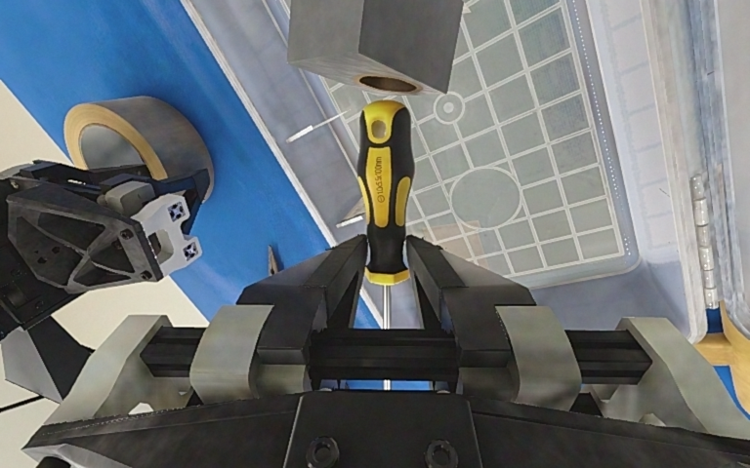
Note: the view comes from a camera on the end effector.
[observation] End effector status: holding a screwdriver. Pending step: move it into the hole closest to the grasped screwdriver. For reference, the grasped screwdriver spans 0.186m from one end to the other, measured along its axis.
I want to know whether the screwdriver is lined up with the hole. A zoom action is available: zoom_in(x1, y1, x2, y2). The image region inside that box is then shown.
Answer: zoom_in(260, 40, 510, 290)
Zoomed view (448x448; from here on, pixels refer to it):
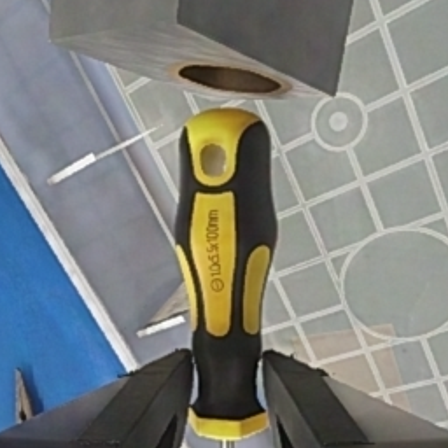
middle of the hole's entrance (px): [229, 80]
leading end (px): [224, 108]
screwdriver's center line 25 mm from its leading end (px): [225, 209]
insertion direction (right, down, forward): [0.14, -0.96, -0.24]
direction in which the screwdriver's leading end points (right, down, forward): [-0.01, -0.98, -0.21]
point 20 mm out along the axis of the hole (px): [217, 161]
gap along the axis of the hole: 6.9 mm
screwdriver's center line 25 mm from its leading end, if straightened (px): [210, 208]
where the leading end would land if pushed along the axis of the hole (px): [228, 79]
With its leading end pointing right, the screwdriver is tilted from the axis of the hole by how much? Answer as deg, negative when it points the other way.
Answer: -9
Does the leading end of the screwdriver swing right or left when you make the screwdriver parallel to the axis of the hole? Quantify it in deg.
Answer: right, 9 degrees
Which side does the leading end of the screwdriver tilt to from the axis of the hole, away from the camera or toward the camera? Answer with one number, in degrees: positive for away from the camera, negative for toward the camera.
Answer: 1
